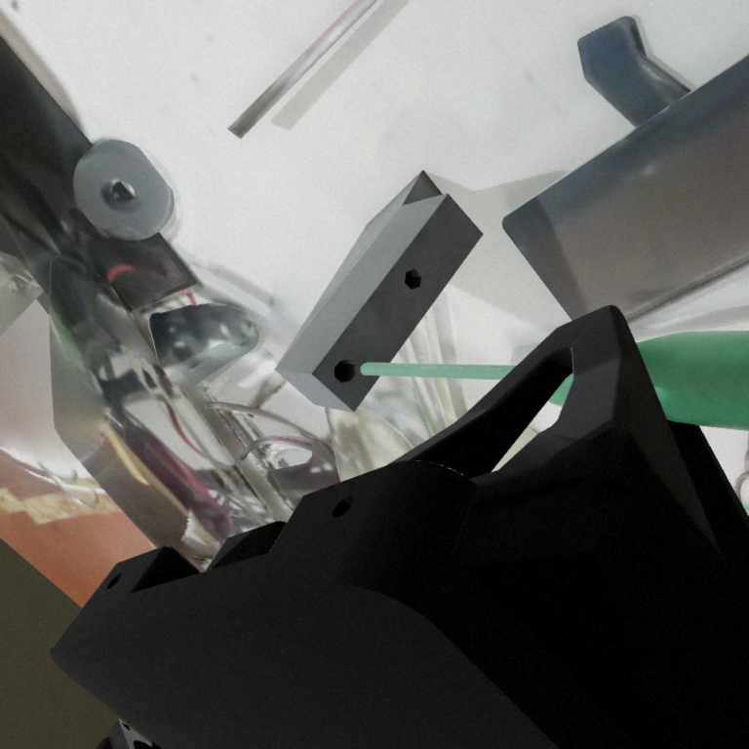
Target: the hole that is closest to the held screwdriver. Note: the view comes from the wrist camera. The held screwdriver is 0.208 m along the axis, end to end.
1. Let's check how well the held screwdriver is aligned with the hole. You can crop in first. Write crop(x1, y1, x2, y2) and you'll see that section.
crop(300, 300, 410, 410)
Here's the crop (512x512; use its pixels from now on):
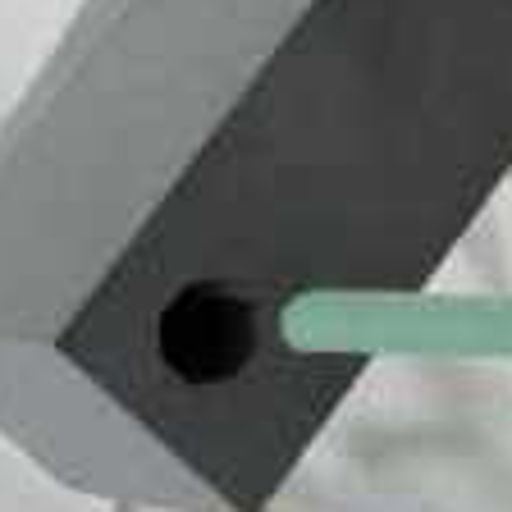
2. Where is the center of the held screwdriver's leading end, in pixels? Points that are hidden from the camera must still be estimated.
[308, 319]
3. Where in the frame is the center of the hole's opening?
[209, 329]
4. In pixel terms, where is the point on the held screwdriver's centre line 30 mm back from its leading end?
[449, 325]
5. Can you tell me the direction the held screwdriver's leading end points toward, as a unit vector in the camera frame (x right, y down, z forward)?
[-0.37, -0.02, 0.93]
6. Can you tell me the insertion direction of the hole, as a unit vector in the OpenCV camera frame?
[-0.48, -0.05, 0.87]
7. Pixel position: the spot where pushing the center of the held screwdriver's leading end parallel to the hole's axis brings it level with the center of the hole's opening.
[216, 311]
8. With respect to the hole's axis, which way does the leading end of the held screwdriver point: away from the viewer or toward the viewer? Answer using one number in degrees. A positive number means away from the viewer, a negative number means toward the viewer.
8
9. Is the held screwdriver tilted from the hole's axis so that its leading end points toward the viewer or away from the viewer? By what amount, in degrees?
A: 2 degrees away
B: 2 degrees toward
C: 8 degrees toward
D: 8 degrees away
D
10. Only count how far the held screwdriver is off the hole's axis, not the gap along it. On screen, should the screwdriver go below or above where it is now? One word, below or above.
below
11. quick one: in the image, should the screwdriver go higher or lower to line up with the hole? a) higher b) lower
b
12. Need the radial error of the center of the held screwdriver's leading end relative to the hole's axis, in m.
0.002 m
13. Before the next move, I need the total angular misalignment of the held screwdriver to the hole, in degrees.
8 degrees
